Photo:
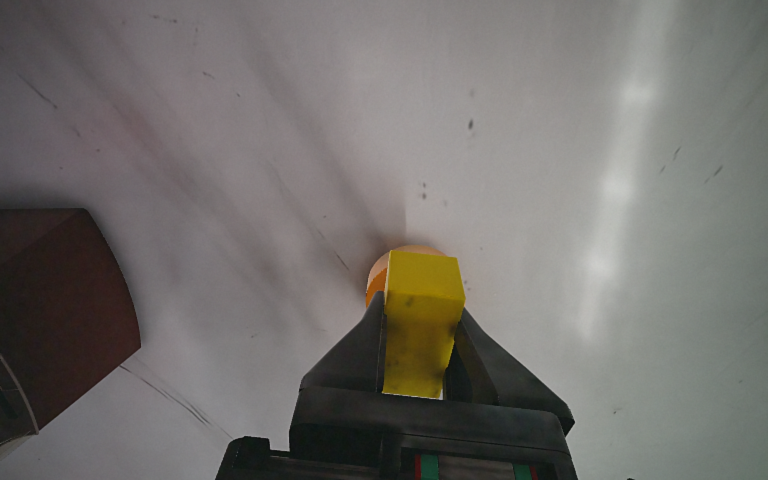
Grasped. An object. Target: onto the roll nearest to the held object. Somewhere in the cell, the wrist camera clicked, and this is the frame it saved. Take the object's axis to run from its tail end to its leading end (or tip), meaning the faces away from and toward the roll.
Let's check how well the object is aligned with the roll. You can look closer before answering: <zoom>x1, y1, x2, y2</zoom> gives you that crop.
<zoom>310, 170, 560, 420</zoom>
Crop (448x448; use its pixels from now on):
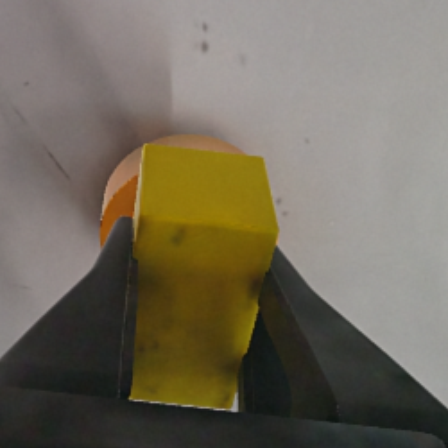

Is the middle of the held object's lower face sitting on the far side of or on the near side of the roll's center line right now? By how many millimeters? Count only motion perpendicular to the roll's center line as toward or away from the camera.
10 mm to the near side

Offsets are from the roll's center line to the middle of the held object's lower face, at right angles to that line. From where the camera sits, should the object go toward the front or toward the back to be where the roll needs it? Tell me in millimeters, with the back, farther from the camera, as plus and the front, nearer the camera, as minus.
+10 mm

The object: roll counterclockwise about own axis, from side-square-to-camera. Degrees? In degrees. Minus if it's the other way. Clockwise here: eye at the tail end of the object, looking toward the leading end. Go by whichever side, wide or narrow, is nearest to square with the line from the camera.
-10

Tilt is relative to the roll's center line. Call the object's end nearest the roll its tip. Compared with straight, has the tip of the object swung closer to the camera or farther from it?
closer

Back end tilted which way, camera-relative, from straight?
Away from the camera.

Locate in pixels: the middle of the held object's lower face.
[187, 240]

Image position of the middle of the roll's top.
[188, 238]

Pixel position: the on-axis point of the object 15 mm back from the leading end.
[188, 279]

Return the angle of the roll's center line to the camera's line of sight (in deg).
36

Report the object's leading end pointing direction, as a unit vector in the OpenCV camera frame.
[0.04, -0.50, 0.86]

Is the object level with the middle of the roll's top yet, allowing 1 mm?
No

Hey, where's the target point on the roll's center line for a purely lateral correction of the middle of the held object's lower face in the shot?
[190, 270]
